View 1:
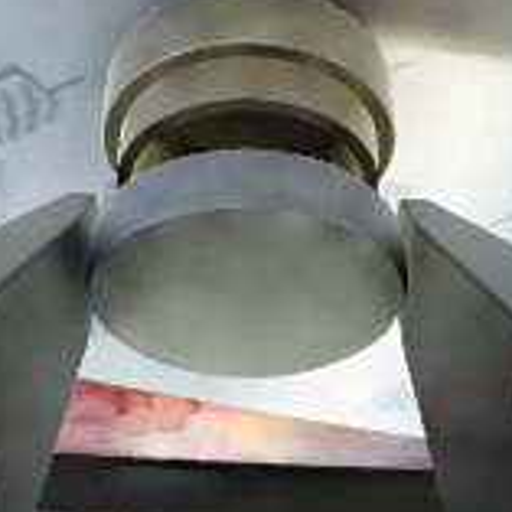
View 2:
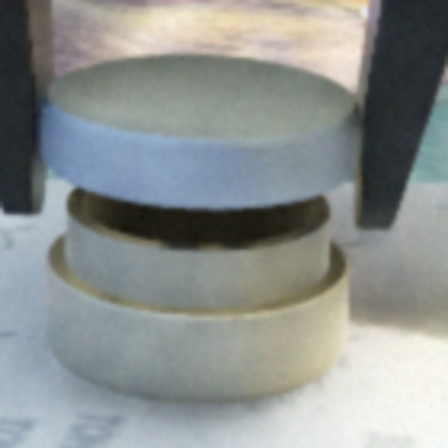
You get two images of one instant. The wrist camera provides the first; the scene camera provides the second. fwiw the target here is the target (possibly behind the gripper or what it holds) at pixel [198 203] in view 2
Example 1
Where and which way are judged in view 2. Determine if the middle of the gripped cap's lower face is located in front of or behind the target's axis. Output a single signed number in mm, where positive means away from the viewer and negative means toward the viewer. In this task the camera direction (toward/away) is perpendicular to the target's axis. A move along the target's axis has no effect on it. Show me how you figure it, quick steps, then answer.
View 2: leading end at (199,155), target at (198,203)
View 1: leading end at (247,248), target at (247,190)
Let g be the gap along the axis, d the offset away from view 2's camera, and s the offset to the right in view 2
s ≈ 0.0 mm
In view 2 it looks 5.8 mm out along the axis: 0.95 g + 0.33 d = 5.8
In view 1 it looks 7.4 mm out along the axis: 0.78 g - 0.63 d - 0.03 s = 7.4
Solving: g = 7.1 mm, d = -2.9 mm
Final answer: -2.9

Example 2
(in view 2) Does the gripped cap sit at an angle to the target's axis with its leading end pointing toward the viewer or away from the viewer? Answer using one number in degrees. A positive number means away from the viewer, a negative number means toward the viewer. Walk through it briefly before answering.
Leading end at (199,155)
10 mm back along its center line: (201,78)
If it were straight, that would be at (201,77)
The difference has a component of 0.2 px toward the viewer
At about 1.99 px/mm, that's 0.2 / 1.99 = 0.1 mm
Its rear end leans asin(0.1 / 10) = 1° that way, so its leading end points away from the viewer
Final answer: 1
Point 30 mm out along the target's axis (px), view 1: (242,399)
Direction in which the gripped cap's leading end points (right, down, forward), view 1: [0.04, -0.78, 0.62]
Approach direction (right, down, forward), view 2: [-0.02, 0.99, 0.17]
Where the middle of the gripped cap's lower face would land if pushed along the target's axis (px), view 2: (197,210)
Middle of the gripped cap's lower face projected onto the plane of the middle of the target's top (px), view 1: (247,203)
